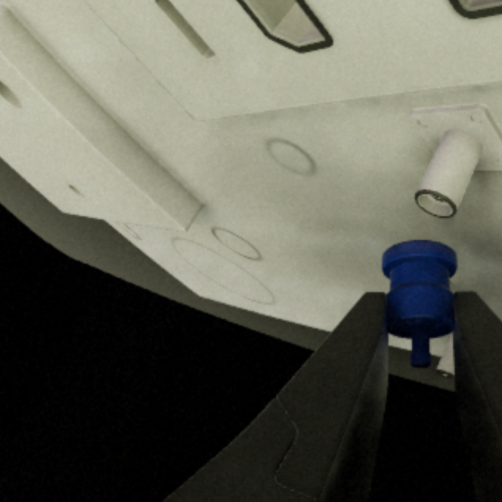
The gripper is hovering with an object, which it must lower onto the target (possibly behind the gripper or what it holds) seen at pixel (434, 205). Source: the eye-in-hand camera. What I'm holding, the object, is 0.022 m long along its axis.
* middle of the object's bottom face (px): (419, 256)
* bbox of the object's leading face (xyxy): [381, 238, 457, 271]
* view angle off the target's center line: 62°
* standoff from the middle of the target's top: 7 mm
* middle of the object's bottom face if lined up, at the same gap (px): (420, 236)
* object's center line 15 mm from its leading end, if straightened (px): (388, 324)
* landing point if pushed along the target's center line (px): (432, 226)
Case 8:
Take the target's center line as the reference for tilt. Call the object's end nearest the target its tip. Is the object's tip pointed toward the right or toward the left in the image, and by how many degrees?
Toward the left, 22°
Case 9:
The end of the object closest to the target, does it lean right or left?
It leans left.
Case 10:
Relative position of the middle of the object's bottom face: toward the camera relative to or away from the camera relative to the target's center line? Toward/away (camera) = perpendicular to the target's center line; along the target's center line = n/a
away
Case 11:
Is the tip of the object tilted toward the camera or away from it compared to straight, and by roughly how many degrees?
Away from the camera, 5°
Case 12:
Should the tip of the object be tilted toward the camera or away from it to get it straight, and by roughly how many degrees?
Toward the camera, 5°
